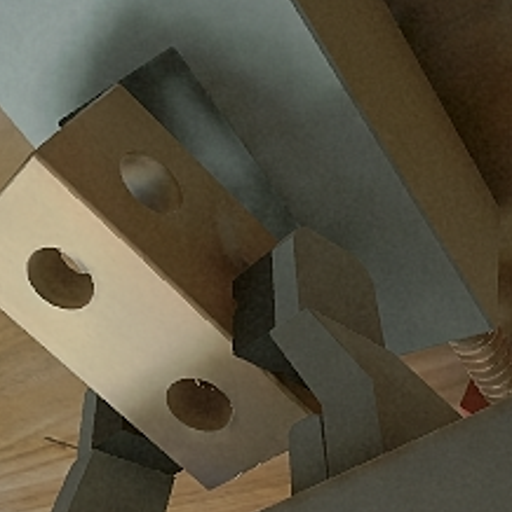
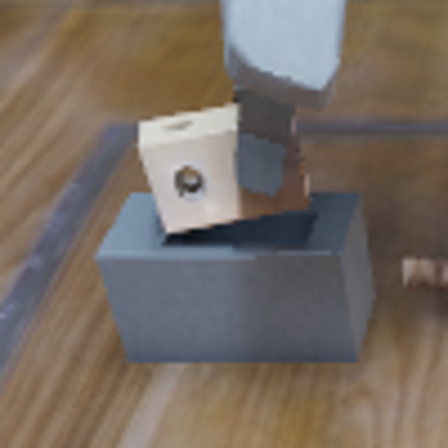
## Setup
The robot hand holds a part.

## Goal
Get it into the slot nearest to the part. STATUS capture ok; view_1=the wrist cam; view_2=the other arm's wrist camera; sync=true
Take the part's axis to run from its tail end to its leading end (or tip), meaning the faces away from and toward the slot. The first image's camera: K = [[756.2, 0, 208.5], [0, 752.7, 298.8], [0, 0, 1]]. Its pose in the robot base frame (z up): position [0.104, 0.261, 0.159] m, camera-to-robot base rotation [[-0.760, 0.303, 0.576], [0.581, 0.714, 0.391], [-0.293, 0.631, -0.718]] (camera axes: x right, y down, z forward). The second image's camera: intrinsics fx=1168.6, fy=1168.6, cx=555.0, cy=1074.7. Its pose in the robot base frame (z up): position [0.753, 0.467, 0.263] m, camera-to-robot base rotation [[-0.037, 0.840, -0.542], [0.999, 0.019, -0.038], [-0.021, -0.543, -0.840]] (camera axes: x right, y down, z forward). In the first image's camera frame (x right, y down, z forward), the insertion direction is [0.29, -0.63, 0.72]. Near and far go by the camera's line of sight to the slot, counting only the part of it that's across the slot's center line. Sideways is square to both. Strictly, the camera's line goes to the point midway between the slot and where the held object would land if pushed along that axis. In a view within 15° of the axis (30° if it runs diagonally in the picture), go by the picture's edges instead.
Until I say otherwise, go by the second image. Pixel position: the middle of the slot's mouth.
[241, 228]

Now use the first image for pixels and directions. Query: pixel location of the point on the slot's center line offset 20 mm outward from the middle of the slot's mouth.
[176, 279]

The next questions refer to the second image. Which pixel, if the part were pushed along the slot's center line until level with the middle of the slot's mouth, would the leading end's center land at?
[242, 230]

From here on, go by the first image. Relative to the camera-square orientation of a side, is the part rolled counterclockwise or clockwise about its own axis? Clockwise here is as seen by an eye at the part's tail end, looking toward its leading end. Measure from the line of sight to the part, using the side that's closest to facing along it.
clockwise

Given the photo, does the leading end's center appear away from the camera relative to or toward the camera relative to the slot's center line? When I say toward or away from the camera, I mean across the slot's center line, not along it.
away

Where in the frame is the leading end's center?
[193, 248]

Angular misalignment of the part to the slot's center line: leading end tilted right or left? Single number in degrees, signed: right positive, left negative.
+3

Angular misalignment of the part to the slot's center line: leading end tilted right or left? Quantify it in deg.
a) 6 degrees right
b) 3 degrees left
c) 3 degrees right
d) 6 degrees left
c

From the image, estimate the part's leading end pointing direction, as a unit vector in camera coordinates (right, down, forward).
[0.31, -0.56, 0.77]

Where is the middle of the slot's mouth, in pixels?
[209, 216]

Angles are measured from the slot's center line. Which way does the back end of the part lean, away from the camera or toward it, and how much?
Toward the camera, 4 degrees.

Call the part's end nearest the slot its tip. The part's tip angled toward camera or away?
away

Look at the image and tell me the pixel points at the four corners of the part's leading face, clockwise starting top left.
[118, 79], [359, 320], [252, 385], [32, 180]

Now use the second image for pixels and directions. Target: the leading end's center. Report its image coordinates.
[238, 208]

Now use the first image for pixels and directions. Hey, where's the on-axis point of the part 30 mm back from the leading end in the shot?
[131, 344]

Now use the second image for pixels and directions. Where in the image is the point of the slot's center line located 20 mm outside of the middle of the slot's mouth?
[229, 172]

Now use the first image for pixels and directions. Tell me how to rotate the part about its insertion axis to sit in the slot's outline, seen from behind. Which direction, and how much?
Clockwise, 13 degrees

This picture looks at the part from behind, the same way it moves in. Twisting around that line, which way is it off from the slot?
Counterclockwise.

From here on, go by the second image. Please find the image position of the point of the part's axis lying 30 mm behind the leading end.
[213, 119]

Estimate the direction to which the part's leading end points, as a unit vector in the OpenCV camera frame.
[0.10, 0.58, 0.81]

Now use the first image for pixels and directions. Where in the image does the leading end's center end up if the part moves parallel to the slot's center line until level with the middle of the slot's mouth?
[205, 224]
